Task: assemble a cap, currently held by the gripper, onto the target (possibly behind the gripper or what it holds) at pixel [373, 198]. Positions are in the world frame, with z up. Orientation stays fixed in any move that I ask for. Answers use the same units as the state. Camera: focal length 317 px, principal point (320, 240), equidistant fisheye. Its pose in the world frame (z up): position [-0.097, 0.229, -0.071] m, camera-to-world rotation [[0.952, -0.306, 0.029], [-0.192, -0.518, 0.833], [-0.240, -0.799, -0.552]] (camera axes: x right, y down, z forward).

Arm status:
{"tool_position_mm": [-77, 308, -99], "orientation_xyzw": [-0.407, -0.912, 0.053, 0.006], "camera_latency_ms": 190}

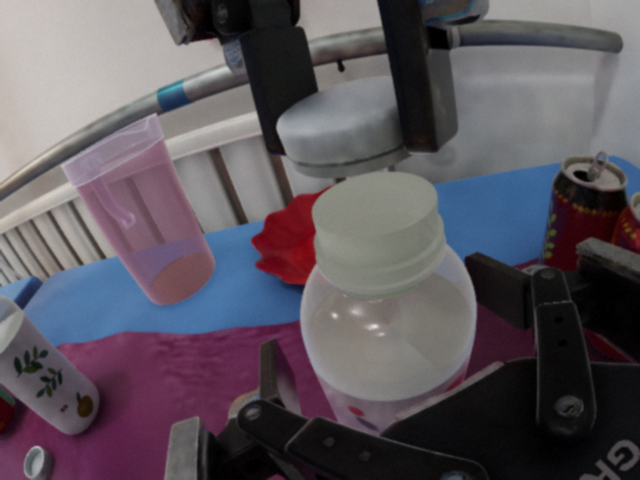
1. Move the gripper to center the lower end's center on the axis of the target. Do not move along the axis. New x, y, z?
[-78, 302, -99]
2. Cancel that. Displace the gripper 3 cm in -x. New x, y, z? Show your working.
Now at [-77, 308, -99]
Move by [-30, 0, 0]
x: -77 - 30 = -107
y: 308 + 0 = 308
z: -99 + 0 = -99
Answer: [-107, 308, -99]
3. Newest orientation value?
[-0.407, -0.912, 0.053, 0.006]
